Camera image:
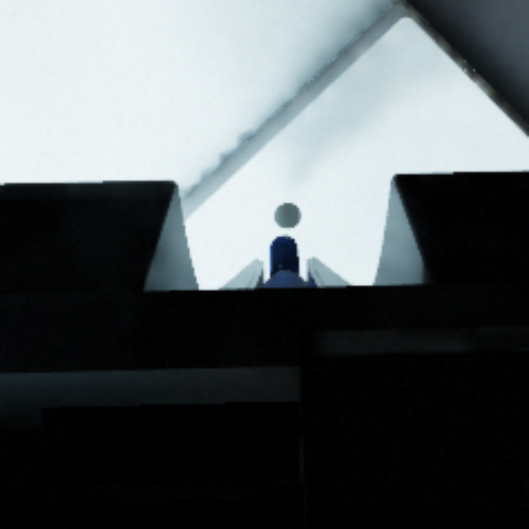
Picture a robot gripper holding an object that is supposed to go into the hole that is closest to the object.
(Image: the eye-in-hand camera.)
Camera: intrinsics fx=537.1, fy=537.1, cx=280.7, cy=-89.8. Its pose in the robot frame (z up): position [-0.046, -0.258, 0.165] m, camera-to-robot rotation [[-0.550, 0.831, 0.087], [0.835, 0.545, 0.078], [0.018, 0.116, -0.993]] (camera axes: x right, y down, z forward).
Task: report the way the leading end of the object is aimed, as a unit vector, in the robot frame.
[0.13, 0.09, -0.99]

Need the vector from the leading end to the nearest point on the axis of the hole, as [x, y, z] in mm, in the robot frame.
[2.1, 3.4, 0.0]

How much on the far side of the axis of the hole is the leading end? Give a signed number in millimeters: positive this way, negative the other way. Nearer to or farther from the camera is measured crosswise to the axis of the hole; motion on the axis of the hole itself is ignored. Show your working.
Leading end at (283, 248), hole at (287, 216)
Gap along the axis ≈ 18.8 mm
Pushed straight in, it lands at (282, 206)
Its miss has a component of 10.2 px towards the camera
Scale that way ≈ 2.82 px/mm
Offset = 10.2 / 2.82 = 3.6 mm
Answer: -3.6

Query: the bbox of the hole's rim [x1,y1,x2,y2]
[274, 203, 301, 228]

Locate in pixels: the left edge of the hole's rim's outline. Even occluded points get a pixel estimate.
(273, 216)

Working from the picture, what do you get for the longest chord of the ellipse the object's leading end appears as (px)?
29

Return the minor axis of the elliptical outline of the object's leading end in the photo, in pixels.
28

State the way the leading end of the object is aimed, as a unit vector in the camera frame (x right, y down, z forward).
[-0.02, 0.04, 1.00]

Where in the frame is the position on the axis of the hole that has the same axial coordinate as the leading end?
(289, 259)
